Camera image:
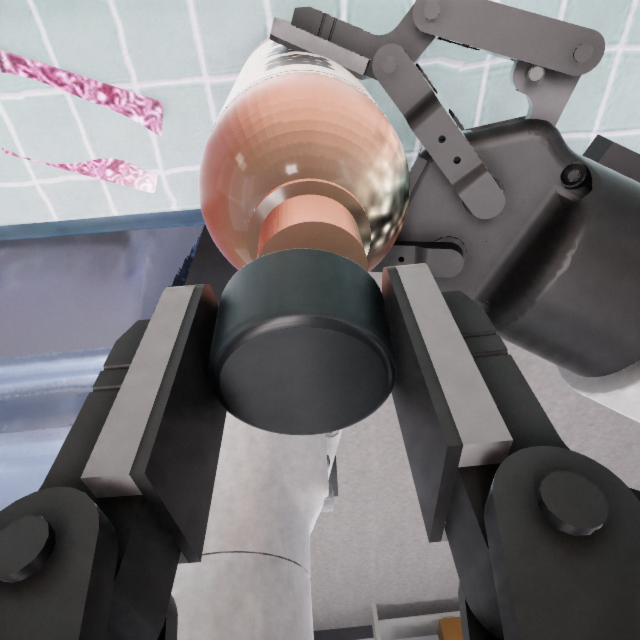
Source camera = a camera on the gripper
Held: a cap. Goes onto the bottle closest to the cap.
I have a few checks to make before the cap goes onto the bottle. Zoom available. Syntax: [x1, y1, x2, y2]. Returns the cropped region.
[140, 170, 440, 470]
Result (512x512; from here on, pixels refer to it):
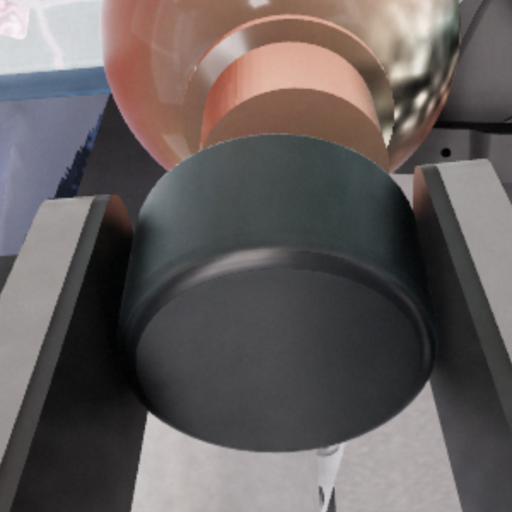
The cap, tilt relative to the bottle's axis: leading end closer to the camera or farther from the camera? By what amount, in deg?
Closer, 3°
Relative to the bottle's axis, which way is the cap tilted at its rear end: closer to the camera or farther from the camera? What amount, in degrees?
Farther, 3°
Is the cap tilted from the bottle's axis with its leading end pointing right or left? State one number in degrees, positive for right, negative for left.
1
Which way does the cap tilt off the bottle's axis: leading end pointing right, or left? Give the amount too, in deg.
Right, 1°
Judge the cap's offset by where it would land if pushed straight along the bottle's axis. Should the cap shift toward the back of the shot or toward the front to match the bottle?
Toward the back
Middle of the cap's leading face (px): [277, 251]
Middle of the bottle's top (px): [294, 176]
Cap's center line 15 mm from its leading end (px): [279, 358]
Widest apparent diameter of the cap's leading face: 283 px
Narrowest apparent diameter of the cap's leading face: 211 px
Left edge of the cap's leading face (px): [137, 259]
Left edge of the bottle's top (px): [198, 183]
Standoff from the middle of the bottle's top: 18.1 mm
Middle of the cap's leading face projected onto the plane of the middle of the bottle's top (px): [273, 164]
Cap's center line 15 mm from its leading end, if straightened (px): [282, 352]
